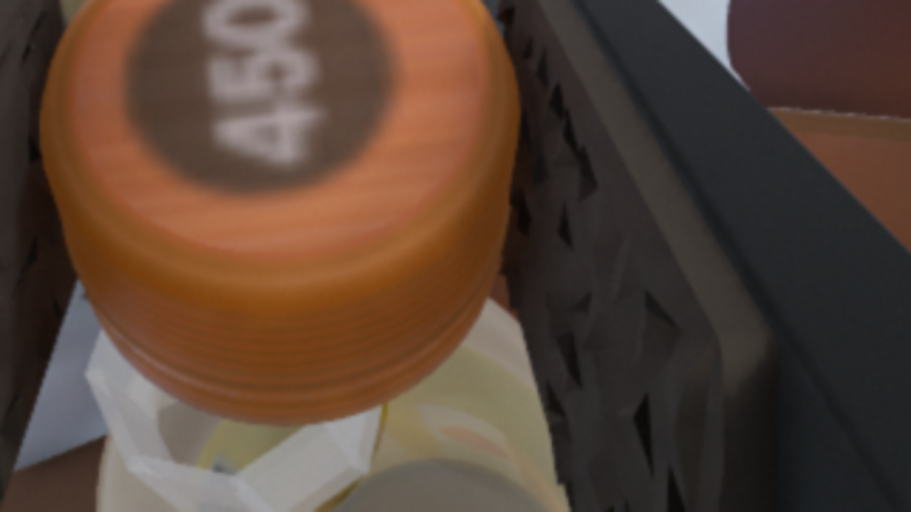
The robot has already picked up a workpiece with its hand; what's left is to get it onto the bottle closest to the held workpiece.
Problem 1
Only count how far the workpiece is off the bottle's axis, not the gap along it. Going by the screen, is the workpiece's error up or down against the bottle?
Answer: The error is up on the screen.
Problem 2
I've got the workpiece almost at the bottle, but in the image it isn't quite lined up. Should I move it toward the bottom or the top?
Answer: bottom
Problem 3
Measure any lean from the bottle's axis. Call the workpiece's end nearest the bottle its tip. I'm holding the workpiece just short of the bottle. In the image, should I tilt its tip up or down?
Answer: Up
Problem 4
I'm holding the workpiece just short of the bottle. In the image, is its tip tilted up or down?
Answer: Down
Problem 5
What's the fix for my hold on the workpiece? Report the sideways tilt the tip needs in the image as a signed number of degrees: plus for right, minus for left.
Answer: 11°
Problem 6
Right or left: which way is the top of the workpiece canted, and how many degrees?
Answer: Right, 11 degrees
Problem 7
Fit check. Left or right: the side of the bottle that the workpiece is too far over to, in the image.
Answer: Right
